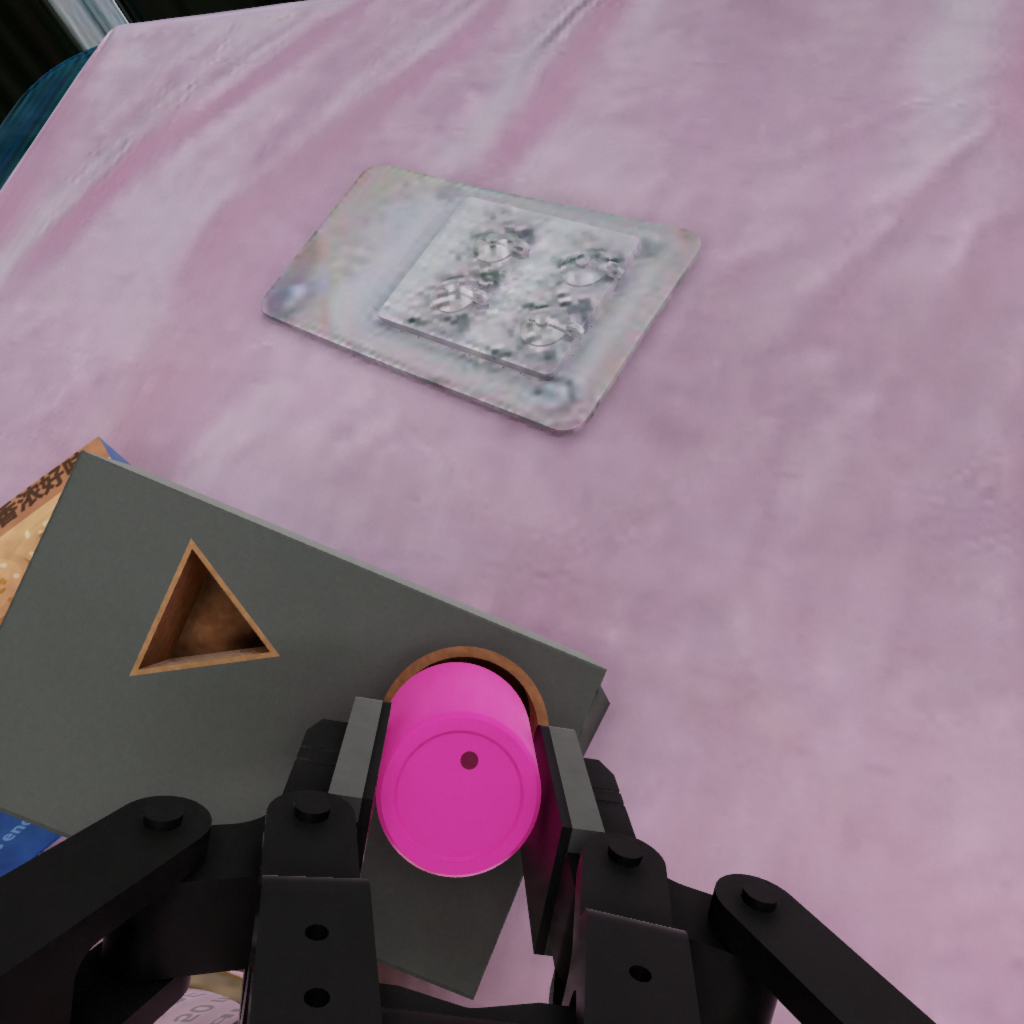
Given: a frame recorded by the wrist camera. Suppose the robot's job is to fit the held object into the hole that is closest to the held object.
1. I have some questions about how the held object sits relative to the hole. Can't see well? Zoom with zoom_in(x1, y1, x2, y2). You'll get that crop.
zoom_in(340, 630, 620, 910)
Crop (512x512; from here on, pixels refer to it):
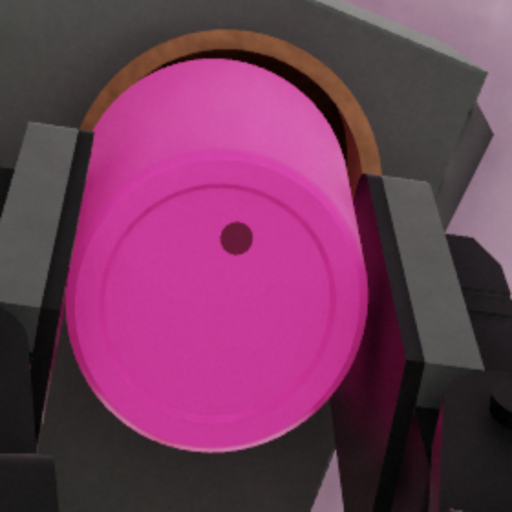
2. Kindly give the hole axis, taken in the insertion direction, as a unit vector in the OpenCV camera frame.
[-0.07, 0.06, 1.00]
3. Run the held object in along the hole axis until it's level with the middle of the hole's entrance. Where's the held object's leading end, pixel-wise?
x=212, y=184
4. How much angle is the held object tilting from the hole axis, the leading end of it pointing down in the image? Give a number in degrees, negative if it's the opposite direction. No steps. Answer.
-2
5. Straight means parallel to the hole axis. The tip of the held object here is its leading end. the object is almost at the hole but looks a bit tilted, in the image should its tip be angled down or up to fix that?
its tip should be angled down.
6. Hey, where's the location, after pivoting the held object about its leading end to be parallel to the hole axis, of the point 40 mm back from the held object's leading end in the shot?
x=213, y=273
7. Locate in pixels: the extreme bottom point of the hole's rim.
x=225, y=325
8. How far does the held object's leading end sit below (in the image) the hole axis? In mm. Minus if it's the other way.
-0.2
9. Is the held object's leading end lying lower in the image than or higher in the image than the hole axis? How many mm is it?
higher, 0.2 mm
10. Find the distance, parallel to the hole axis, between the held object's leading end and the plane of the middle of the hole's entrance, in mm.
Can't tell exactly when looking along the axis: about 0 to 14 mm. A side view would help.
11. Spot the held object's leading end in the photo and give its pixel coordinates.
x=212, y=192
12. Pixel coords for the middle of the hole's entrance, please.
x=226, y=186
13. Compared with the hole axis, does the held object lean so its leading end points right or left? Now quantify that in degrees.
left, 2°
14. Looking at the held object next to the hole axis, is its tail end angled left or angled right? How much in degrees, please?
right, 2°
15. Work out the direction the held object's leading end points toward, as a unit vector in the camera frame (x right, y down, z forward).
[-0.09, 0.03, 1.00]
